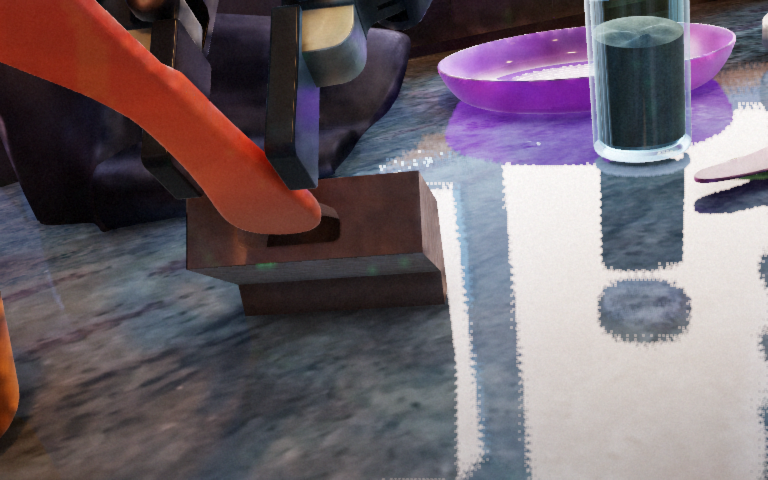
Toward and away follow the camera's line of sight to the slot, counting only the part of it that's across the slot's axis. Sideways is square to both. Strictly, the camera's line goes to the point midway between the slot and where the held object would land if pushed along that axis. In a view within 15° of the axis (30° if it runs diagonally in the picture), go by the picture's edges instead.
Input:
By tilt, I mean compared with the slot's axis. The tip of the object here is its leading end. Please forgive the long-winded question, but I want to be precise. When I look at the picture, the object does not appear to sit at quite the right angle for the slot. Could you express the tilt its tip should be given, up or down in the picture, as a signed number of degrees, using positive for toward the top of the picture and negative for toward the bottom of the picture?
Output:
+4.3°
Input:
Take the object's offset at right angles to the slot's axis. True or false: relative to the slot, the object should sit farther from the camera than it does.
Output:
True
